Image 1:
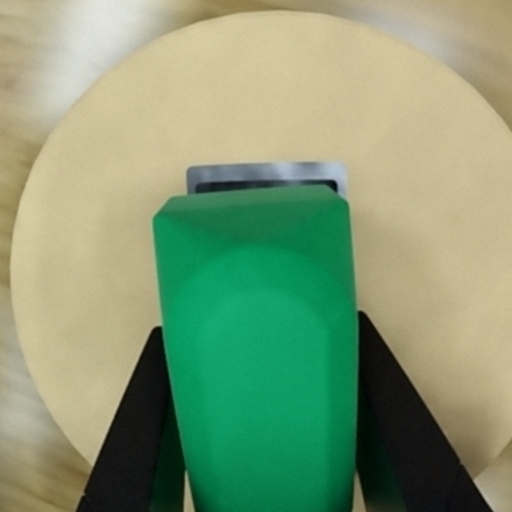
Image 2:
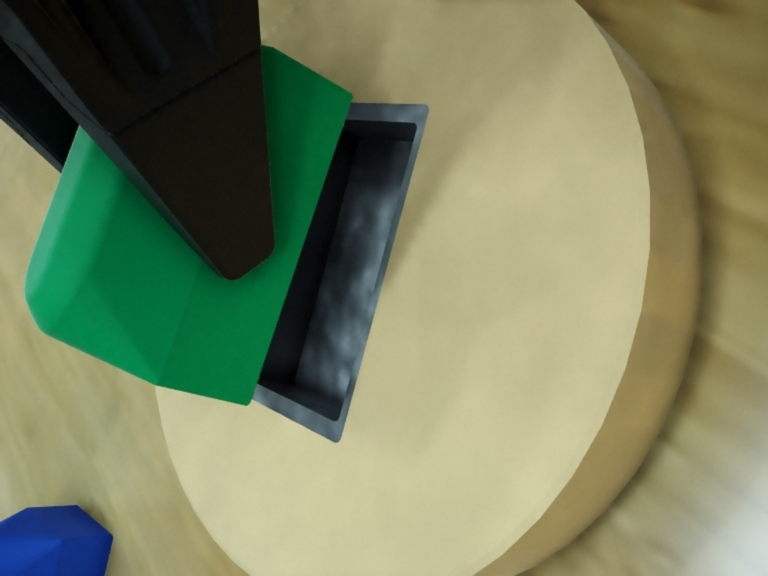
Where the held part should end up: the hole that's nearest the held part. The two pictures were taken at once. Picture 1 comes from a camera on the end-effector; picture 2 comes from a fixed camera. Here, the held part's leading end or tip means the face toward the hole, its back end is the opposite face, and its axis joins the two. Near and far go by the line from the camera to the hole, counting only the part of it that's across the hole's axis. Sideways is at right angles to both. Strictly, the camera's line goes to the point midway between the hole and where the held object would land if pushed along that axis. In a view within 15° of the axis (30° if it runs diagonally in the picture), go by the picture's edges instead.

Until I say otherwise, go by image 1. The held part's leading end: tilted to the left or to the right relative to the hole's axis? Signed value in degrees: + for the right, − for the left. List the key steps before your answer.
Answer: Leading end at (259, 340)
30 mm back along its center line: (267, 417)
If it were straight, that would be at (232, 402)
The difference has a component of 38.1 px to the right
At about 6.26 px/mm, that's 38.1 / 6.26 = 6.1 mm
Its back end leans asin(6.1 / 30) = 12° that way, so its leading end points to the left
=> -12
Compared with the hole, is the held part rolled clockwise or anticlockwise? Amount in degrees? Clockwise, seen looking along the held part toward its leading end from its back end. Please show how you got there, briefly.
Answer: Across its leading end, its midline runs from (185, 347) to (333, 335)
Matched to the hole, that would run from (185, 344) to (333, 337)
So it's rolled about 2° anticlockwise
=> anticlockwise, 2°
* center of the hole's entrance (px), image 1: (268, 316)
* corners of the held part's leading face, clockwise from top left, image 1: (166, 196), (329, 184), (334, 455), (204, 466)
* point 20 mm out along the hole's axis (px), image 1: (256, 343)
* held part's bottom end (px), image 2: (265, 241)
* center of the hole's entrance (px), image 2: (326, 260)
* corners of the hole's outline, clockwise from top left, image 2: (317, 118), (418, 122), (337, 423), (247, 378)
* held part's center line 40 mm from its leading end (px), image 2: (73, 166)
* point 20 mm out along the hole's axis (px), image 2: (257, 240)
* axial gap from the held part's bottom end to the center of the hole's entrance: 17.6 mm
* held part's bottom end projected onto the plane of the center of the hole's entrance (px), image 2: (326, 258)
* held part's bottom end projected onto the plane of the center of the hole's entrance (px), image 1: (270, 317)
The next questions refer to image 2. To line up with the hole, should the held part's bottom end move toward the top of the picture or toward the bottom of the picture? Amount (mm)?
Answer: down, 0.3 mm
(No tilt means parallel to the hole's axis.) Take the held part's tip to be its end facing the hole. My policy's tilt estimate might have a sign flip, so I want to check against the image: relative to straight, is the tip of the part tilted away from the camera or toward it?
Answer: The tip is tilted toward the camera.
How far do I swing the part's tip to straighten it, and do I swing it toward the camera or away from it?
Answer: 10°, away from the camera
